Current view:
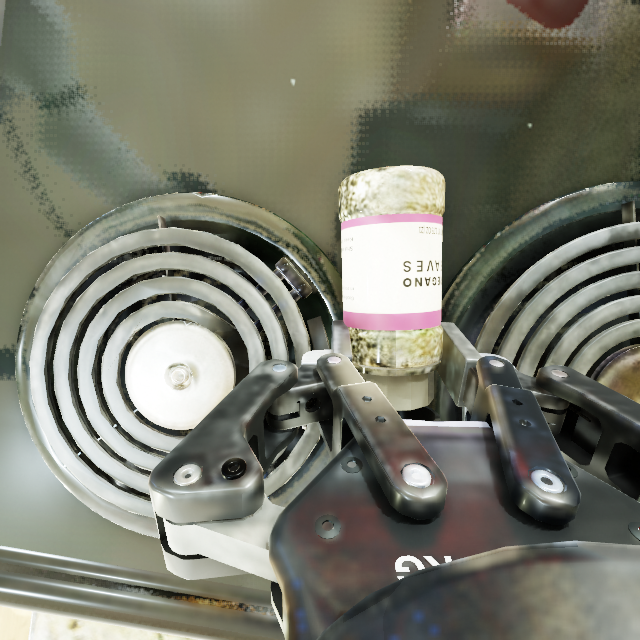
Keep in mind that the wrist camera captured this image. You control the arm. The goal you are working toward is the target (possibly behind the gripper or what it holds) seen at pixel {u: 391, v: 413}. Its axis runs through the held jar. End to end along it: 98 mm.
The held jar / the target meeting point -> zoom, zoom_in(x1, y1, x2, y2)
zoom_in(210, 110, 560, 460)
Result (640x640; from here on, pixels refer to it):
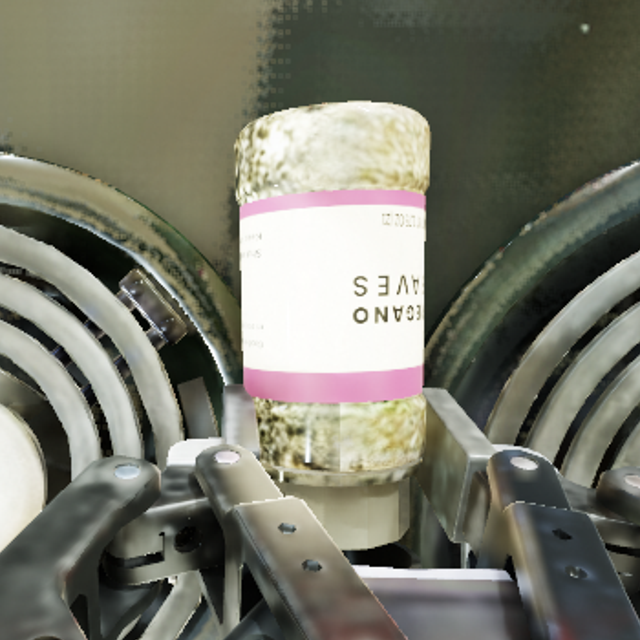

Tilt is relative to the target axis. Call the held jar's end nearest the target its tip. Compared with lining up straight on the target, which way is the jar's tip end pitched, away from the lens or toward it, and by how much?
Away from the lens, 3°

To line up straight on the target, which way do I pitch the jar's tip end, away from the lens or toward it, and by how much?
Toward the lens, 3°

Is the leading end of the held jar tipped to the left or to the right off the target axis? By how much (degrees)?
Left, 1°

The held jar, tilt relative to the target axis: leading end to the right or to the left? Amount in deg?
Left, 1°
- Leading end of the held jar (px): (331, 522)
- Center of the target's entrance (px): (331, 555)
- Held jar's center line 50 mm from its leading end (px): (330, 328)
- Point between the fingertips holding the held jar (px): (327, 418)
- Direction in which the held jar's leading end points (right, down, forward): [0.03, 0.99, 0.13]
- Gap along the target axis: 8.7 mm
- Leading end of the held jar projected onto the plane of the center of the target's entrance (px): (332, 555)
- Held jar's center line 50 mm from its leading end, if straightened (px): (327, 328)
